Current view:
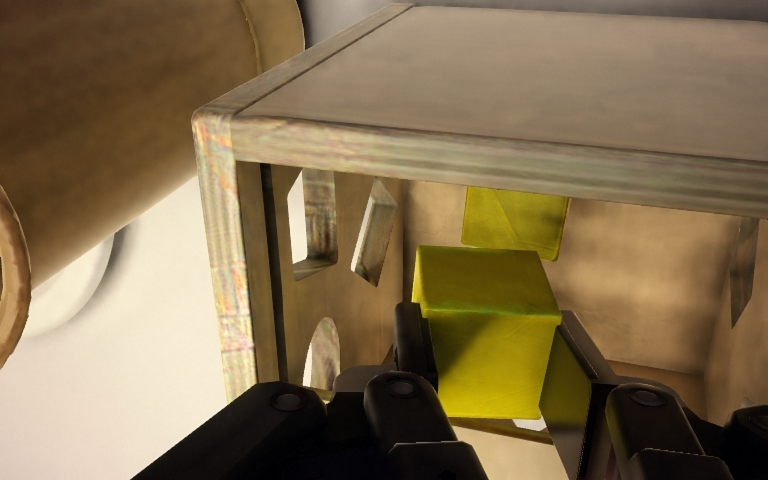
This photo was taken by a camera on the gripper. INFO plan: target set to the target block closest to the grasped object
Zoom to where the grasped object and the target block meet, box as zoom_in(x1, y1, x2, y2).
zoom_in(330, 120, 660, 450)
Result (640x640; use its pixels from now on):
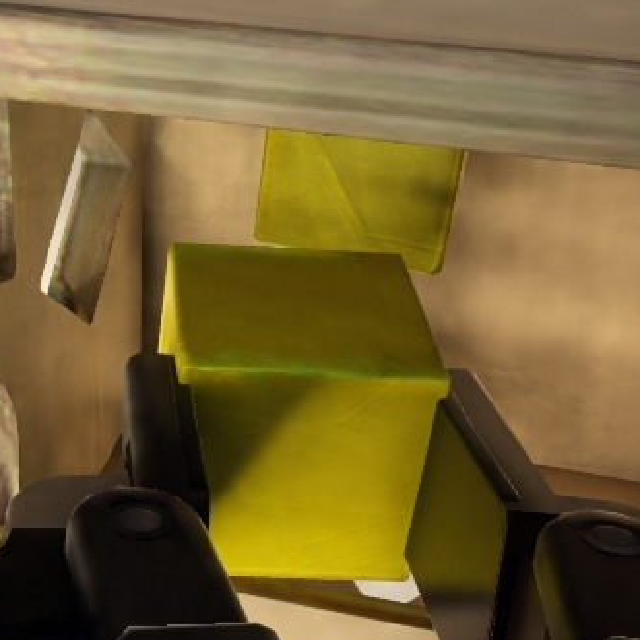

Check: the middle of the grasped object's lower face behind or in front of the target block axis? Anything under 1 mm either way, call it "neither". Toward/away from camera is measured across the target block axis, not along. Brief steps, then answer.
Leading end at (272, 343), target block at (356, 176)
Gap along the axis ≈ 39.4 mm
Pushed straight on, it lands at (325, 215)
Its miss has a component of 47.8 px away from the viewer
Scale that way ≈ 6.01 px/mm
Offset = 47.8 / 6.01 = 8.0 mm
=> Behind

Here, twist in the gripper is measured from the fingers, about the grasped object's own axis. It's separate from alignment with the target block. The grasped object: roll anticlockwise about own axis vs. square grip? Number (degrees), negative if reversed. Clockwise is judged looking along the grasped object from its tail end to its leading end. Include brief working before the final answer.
Across its leading end, its midline runs from (158, 338) to (385, 348)
Square in the fingers, that would run from (159, 337) to (385, 350)
So it's rolled about 1° anticlockwise
=> 1

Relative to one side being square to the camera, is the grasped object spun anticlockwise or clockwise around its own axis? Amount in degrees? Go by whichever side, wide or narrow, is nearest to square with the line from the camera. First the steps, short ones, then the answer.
Across its leading end, its midline runs from (158, 338) to (385, 348)
Square to the camera, that would run from (160, 365) to (385, 321)
So it's rolled about 16° clockwise
=> 16° clockwise

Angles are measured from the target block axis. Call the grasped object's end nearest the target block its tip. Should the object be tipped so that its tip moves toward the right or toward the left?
Its tip should move toward the right.

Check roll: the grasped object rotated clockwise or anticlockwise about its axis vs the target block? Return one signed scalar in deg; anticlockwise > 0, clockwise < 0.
-1

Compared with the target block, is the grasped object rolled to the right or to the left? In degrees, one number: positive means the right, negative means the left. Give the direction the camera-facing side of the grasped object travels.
1

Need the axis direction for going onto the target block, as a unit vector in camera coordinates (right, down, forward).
[0.30, -0.43, 0.85]

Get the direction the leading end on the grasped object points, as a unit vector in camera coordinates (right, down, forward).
[-0.01, -0.48, 0.88]

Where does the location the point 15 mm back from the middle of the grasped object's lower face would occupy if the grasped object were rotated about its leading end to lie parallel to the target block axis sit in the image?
(246, 405)

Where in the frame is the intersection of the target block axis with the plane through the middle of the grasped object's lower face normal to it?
(308, 300)

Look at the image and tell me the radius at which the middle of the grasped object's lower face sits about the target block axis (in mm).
8.2
